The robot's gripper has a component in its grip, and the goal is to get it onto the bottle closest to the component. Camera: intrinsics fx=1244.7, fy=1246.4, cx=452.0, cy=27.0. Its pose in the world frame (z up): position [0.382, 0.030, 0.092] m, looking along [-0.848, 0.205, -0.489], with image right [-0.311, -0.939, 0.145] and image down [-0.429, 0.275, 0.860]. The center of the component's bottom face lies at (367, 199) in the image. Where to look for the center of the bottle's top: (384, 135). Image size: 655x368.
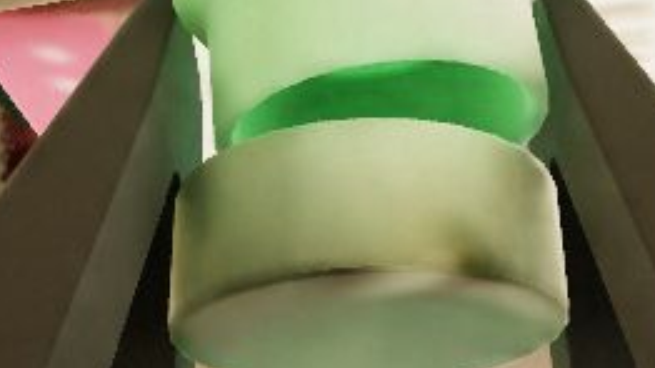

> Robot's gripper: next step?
Tilt the component's back end 5° right, pivoting on its leading end. Move the component 1.9 mm right and 7.7 mm closer to the camera. Then slide it straight on.
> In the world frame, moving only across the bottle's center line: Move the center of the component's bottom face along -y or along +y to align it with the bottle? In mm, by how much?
-y, 4.2 mm
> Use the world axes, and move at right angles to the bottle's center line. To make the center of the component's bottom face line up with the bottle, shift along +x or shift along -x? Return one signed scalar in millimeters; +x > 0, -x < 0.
6.7
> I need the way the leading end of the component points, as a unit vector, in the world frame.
[-0.05, -0.08, -1.00]
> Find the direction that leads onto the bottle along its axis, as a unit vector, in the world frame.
[0.00, 0.00, -1.00]
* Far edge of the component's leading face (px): (377, 265)
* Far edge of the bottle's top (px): (391, 199)
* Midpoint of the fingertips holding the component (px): (362, 31)
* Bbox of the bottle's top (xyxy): [212, 52, 550, 202]
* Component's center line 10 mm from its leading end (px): (371, 324)
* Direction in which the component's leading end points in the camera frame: [-0.06, -0.86, 0.51]
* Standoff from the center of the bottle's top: 1.7 mm
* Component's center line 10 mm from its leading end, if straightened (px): (382, 324)
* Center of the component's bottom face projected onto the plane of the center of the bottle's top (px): (365, 179)
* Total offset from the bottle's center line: 7.9 mm
